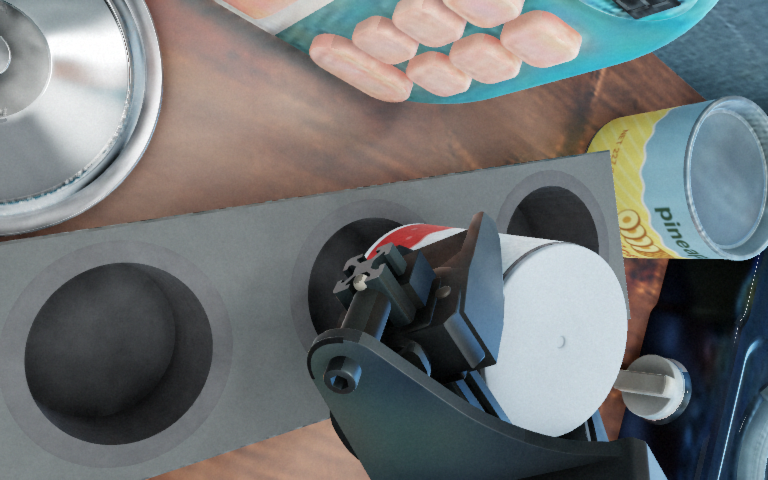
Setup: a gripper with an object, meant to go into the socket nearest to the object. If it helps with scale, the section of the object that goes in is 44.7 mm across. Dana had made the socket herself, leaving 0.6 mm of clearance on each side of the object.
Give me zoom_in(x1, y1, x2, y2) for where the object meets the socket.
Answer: zoom_in(140, 40, 580, 480)
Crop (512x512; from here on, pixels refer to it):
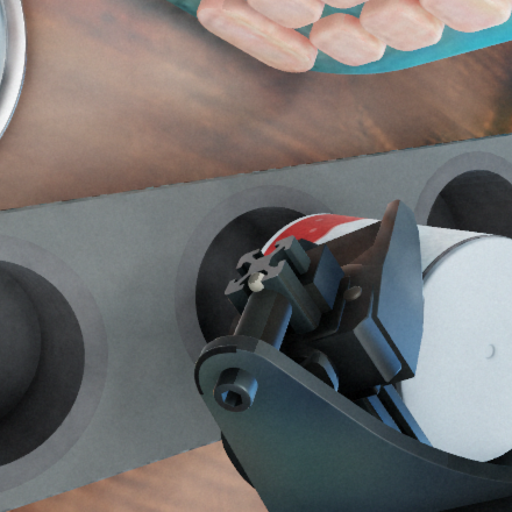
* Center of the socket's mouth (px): (274, 294)
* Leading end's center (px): (317, 300)
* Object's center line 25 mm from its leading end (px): (378, 318)
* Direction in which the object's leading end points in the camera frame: [-0.53, -0.10, 0.85]
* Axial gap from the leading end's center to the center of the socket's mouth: 13 mm
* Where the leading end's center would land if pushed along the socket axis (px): (288, 297)
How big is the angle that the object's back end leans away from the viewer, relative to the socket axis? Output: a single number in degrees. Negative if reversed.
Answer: 1.1
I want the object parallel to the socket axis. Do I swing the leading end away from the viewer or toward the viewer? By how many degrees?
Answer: 1.1° away
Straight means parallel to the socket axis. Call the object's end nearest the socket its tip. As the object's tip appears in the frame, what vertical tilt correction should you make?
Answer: Tip tilted down
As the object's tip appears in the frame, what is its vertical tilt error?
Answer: Tip tilted up
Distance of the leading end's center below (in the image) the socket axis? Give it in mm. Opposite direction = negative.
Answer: 1
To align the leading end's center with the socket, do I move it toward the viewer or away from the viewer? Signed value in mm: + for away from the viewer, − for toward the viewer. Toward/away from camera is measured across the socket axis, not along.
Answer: -4
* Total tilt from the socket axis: 6.3°
